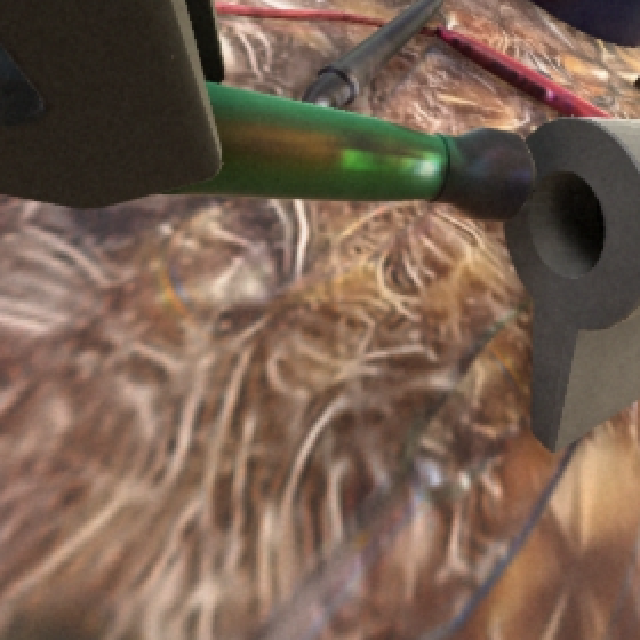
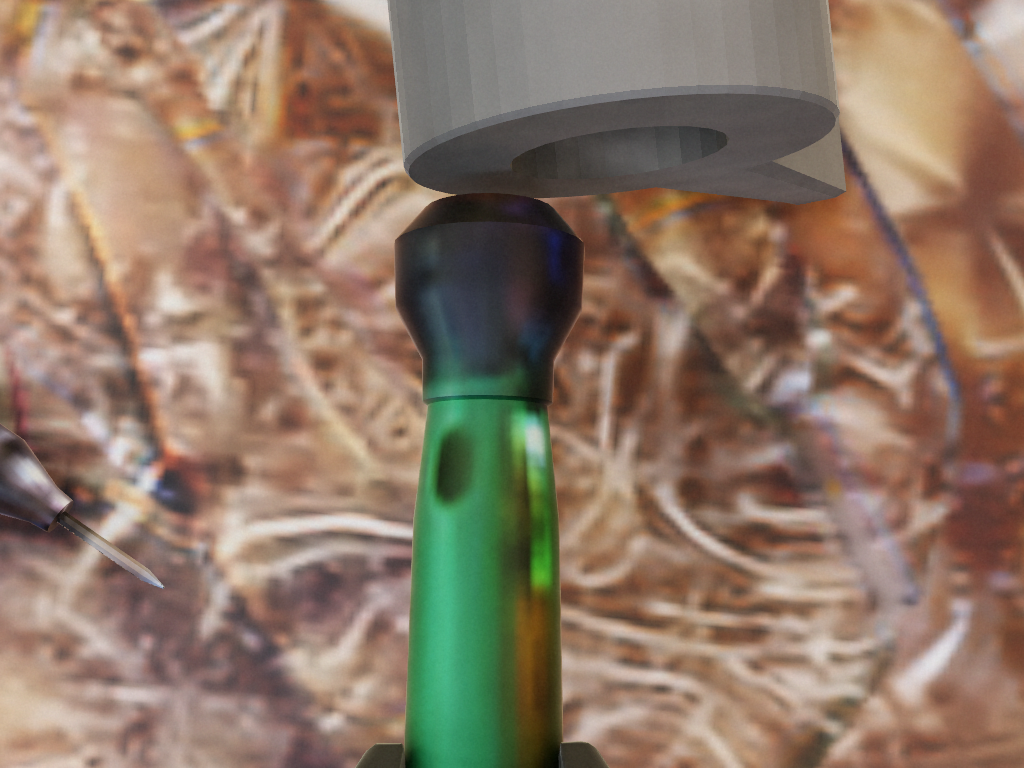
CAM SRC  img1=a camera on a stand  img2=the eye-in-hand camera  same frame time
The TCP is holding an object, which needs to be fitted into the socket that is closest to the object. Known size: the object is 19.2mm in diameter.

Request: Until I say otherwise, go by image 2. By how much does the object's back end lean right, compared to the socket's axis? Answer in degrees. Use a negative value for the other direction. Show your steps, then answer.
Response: Leading end at (489, 212)
50 mm back along its center line: (484, 717)
If it were straight, that would be at (538, 702)
The difference has a component of 50.9 px left
At about 10.1 px/mm, that's 50.9 / 10.1 = 5.0 mm
Its back end leans asin(5.0 / 50) = 6° that way, so its leading end points right
Final answer: -6
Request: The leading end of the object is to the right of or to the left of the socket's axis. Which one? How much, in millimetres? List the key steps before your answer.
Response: Leading end at (489, 212), socket at (618, 154)
Gap along the axis ≈ 4.4 mm
Pushed straight in, it lands at (485, 168)
Its miss has a component of 133.6 px left
Scale that way ≈ 9.83 px/mm
Offset = 133.6 / 9.83 = 13.6 mm
Final answer: 13.6 mm left
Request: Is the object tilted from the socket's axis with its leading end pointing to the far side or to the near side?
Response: far side
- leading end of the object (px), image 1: (515, 178)
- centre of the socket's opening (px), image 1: (562, 224)
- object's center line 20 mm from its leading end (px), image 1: (430, 167)
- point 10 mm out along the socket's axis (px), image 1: (525, 230)
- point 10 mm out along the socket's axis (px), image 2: (628, 252)
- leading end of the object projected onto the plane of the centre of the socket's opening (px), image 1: (531, 177)
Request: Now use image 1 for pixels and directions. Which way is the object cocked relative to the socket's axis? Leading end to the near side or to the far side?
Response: far side
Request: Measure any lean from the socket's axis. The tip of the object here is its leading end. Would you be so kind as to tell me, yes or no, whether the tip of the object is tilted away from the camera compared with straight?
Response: Yes
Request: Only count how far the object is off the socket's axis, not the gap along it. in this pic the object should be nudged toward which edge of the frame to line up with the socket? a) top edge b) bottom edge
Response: b
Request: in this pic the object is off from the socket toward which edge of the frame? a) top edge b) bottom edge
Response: a
